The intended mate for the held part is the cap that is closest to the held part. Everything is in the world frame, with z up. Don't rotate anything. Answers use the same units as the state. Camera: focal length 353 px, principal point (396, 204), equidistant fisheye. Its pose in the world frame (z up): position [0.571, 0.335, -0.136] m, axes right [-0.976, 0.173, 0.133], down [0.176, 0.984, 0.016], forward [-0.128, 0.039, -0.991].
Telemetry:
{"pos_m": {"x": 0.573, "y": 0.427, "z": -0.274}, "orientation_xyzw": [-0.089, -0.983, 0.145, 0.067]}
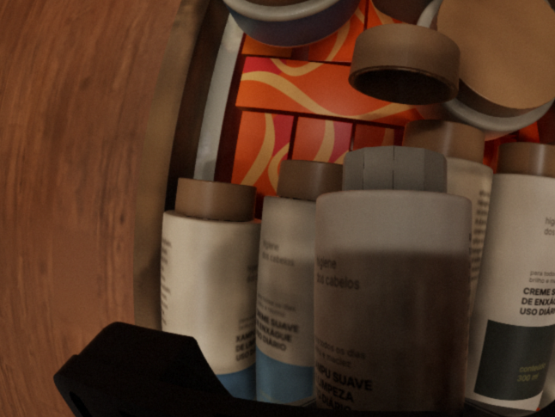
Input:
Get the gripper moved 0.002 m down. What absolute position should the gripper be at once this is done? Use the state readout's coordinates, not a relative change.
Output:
{"x": 0.573, "y": 0.427, "z": -0.276}
